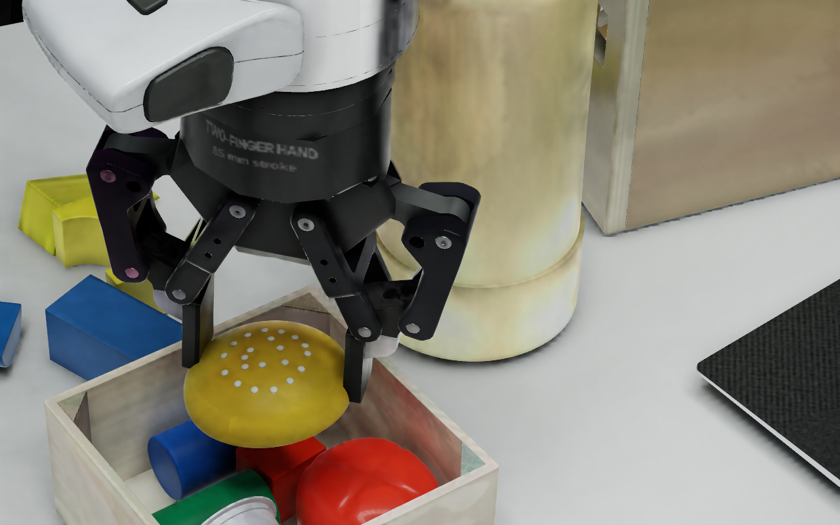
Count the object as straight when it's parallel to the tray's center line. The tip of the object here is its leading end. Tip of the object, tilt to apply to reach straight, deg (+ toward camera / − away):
-6°

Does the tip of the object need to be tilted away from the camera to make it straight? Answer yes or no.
yes

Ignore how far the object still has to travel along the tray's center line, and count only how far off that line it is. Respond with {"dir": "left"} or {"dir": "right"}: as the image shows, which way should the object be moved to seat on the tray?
{"dir": "left"}

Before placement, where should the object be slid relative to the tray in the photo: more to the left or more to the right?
It should be slid more to the left.

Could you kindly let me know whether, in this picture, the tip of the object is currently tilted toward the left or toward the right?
The tip is tilted toward the right.

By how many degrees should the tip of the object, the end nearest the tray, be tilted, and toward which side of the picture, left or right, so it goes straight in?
5° to the left
